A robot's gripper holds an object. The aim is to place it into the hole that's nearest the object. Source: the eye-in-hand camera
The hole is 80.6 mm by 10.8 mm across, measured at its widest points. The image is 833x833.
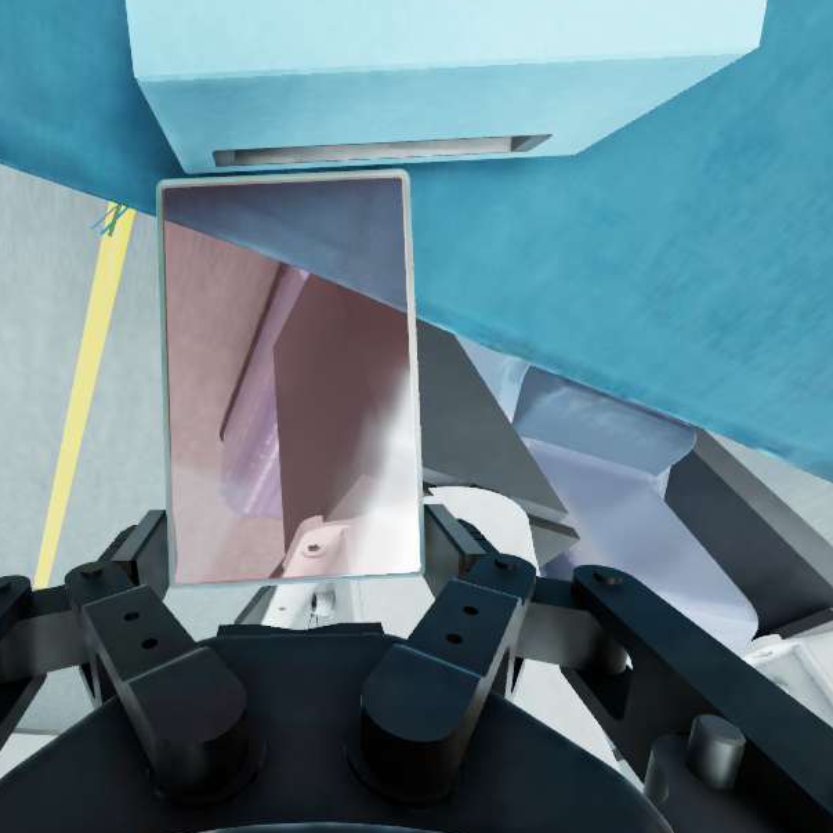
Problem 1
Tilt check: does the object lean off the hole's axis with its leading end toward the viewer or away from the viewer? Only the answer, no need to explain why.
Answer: Away

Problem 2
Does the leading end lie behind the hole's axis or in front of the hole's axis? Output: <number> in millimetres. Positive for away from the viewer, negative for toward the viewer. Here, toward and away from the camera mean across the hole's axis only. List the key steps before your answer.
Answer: Leading end at (280, 176), hole at (379, 151)
Gap along the axis ≈ 2.0 mm
Pushed straight in, it lands at (280, 169)
Its miss has a component of 8.7 px away from the viewer
Scale that way ≈ 1.24 px/mm
Offset = 8.7 / 1.24 = 7.0 mm
Answer: 7.0

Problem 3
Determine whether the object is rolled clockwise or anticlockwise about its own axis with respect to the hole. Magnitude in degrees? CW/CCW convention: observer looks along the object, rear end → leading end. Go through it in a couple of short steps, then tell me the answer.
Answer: Across its leading end, its midline runs from (158, 183) to (404, 170)
Matched to the hole, that would run from (157, 181) to (403, 172)
So it's rolled about 2° anticlockwise
Answer: Anticlockwise, 2 degrees
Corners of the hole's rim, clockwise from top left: (232, 150), (533, 135), (513, 151), (235, 165)
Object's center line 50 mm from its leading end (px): (287, 345)
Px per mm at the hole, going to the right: 3.7
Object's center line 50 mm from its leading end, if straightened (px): (288, 347)
